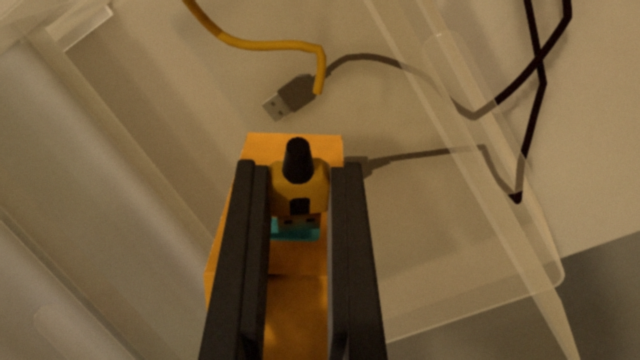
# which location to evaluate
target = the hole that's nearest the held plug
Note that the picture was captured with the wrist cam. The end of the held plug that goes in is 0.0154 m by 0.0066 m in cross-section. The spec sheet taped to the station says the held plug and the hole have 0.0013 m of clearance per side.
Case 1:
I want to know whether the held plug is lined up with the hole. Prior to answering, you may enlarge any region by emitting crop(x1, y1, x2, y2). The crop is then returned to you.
crop(220, 70, 490, 340)
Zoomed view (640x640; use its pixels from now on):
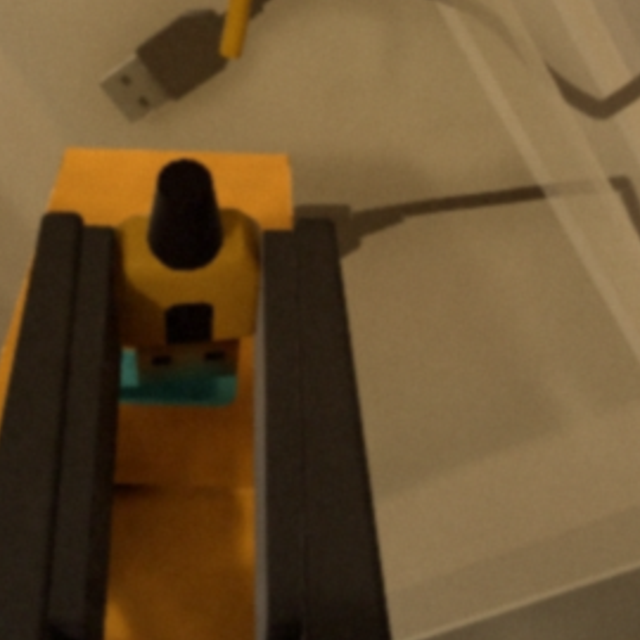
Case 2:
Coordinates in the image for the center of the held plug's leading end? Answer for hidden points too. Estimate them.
(186,363)
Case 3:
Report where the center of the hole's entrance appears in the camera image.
(144,376)
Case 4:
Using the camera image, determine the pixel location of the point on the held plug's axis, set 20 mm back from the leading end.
(185,281)
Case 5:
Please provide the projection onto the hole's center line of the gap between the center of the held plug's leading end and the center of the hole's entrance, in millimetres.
3
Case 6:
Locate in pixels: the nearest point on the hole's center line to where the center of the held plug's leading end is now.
(144,354)
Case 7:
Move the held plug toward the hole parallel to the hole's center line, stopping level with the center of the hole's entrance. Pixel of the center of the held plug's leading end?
(186,385)
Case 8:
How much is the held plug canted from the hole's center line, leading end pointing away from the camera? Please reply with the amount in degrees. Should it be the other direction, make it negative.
30.3
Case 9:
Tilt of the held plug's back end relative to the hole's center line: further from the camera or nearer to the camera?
nearer
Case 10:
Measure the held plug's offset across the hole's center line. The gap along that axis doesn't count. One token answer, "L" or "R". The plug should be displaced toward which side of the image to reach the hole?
L
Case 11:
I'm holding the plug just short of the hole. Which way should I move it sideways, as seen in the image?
Left.
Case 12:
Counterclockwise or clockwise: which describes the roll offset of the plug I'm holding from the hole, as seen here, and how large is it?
Counterclockwise, 8.3°.
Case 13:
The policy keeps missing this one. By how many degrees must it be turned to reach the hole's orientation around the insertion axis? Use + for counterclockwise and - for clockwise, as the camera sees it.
-8.3°
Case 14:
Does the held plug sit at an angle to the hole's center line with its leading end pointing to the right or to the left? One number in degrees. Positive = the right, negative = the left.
1.1
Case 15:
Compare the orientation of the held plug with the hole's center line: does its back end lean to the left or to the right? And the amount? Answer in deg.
1.1° left
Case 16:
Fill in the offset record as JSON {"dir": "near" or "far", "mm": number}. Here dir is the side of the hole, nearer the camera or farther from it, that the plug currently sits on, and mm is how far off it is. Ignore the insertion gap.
{"dir": "near", "mm": 2}
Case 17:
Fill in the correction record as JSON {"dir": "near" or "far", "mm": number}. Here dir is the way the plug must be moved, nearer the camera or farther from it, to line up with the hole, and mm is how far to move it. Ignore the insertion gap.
{"dir": "far", "mm": 2}
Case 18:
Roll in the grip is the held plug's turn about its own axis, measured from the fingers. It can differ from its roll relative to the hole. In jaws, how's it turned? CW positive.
-6.9°
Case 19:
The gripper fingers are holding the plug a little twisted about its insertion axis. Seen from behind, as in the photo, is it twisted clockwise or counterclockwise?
Counterclockwise
